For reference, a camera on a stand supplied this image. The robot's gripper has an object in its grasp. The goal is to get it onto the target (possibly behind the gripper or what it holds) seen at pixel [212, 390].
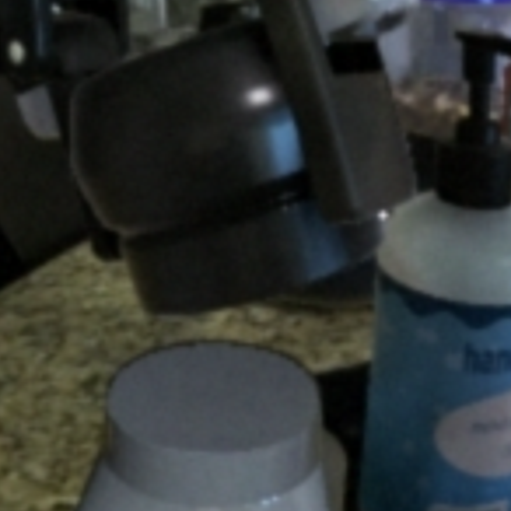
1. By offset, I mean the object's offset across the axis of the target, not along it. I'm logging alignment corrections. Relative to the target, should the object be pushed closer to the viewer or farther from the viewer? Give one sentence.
It should be pushed closer to the viewer.
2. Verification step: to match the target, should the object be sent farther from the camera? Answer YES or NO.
NO
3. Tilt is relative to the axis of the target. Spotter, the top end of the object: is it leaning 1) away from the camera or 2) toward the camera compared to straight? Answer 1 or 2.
1
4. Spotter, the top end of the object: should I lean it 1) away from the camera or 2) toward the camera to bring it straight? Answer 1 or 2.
2
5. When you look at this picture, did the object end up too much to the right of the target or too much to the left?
right
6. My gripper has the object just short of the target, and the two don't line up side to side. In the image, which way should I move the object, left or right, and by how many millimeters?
Left, 9.7 mm
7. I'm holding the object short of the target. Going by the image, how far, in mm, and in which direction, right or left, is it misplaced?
9.7 mm, right
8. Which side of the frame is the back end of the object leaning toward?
Left
